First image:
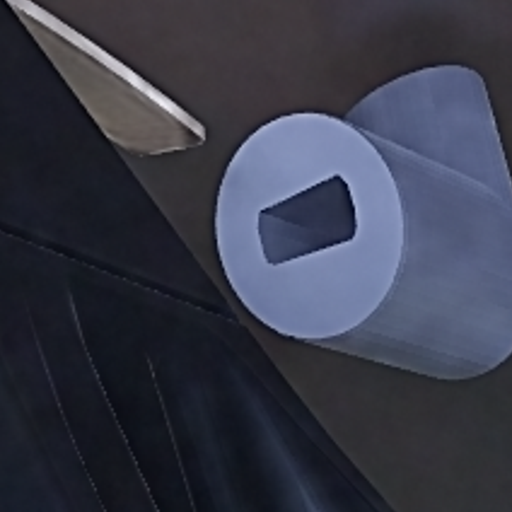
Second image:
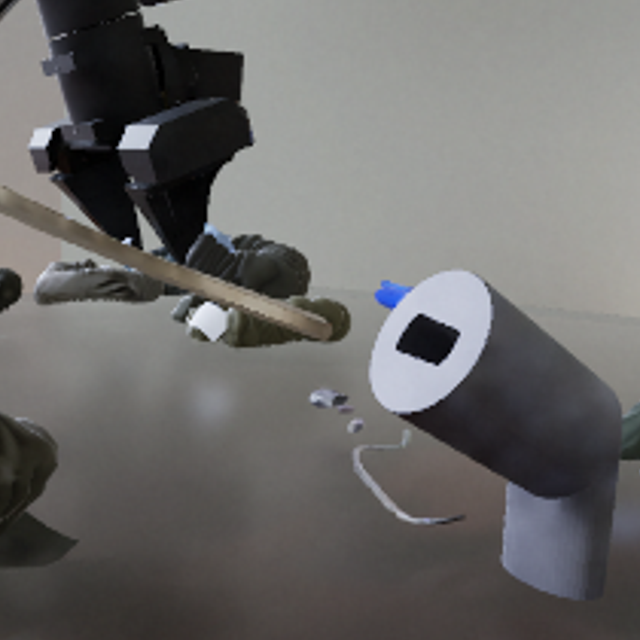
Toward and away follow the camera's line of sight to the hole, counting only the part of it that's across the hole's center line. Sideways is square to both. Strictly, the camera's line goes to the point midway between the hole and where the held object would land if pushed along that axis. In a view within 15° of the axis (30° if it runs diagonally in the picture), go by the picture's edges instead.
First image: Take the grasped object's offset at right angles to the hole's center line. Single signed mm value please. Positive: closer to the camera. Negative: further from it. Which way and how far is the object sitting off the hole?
-5.4

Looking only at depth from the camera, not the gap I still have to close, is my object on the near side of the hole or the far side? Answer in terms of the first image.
It's on the far side.

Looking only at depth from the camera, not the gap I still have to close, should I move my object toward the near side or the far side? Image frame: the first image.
Toward the near side.

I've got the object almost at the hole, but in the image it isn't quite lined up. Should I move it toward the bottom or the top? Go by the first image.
bottom

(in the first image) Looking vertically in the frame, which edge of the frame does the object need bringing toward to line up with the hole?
The bottom edge

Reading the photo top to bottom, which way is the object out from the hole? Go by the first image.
Toward the top

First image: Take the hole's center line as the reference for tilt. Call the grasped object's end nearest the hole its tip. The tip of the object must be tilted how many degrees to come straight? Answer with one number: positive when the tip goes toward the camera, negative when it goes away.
-5°

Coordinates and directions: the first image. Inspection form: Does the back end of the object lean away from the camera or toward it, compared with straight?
The back end leans 5° away from the camera.

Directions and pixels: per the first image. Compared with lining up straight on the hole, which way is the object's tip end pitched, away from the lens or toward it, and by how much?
Toward the lens, 5°

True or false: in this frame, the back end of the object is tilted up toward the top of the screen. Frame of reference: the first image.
True
